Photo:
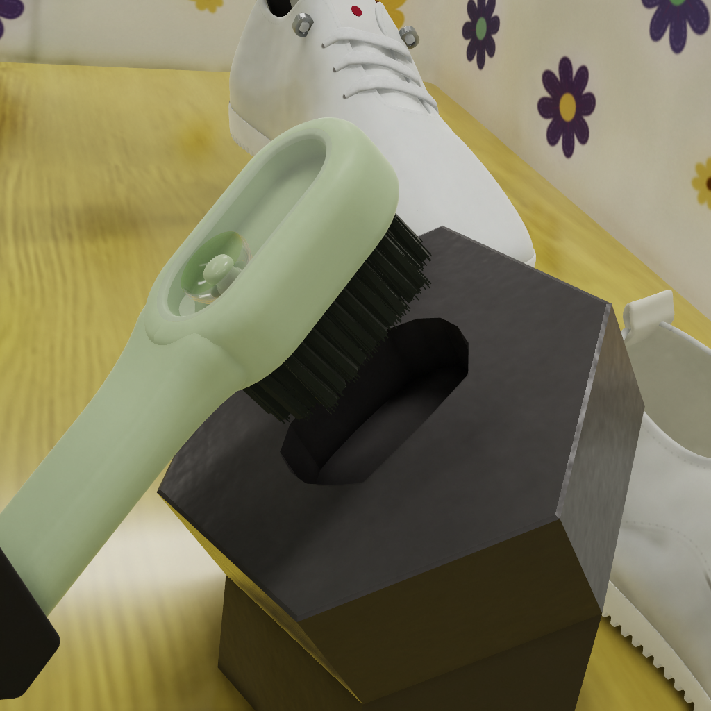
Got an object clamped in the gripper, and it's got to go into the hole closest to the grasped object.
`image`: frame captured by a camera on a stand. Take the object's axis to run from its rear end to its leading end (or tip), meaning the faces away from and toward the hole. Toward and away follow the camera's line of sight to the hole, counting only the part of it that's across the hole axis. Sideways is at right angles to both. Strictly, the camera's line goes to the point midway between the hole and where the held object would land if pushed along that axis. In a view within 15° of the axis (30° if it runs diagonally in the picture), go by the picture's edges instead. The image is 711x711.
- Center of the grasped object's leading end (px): [351, 331]
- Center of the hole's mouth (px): [377, 398]
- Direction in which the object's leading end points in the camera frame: [0.58, 0.56, 0.59]
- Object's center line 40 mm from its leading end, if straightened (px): [283, 209]
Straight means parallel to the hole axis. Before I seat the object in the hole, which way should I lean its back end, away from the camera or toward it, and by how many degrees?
Toward the camera, by 5 degrees.
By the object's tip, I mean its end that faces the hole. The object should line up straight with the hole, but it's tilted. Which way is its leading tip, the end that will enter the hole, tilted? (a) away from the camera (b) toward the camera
b
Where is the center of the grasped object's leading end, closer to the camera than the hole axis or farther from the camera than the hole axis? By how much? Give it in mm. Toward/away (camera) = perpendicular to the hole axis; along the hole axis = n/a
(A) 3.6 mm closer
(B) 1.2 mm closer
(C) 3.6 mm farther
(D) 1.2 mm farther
A
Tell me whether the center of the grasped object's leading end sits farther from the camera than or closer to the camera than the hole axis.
Closer
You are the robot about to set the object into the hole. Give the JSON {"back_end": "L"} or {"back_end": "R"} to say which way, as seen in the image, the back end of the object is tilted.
{"back_end": "L"}
